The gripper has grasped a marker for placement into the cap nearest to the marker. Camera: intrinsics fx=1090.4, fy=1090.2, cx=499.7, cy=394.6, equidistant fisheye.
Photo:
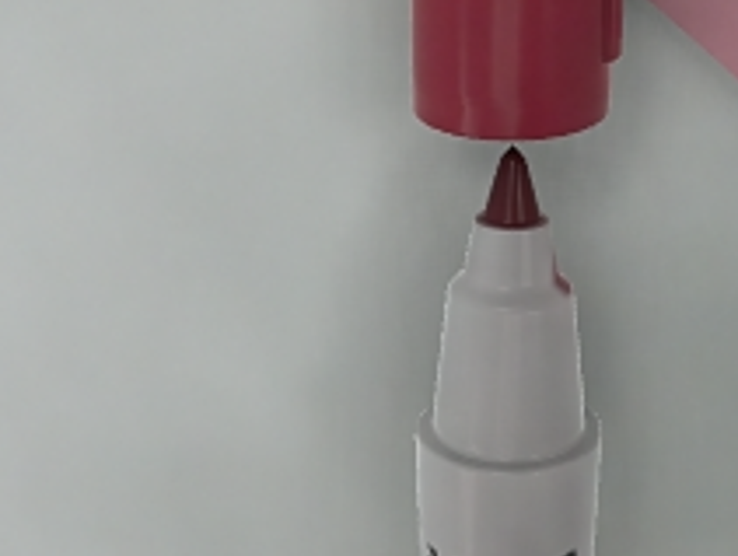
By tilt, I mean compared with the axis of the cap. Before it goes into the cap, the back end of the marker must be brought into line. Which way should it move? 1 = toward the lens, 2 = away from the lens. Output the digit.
2
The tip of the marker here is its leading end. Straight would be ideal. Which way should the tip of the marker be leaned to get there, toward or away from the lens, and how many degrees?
Toward the lens, 6.6°
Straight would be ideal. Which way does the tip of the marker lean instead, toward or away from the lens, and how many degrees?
Away from the lens, 6.6°
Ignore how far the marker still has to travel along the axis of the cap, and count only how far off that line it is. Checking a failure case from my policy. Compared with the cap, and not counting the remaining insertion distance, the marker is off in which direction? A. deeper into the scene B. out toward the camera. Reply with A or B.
B
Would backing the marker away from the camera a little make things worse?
No
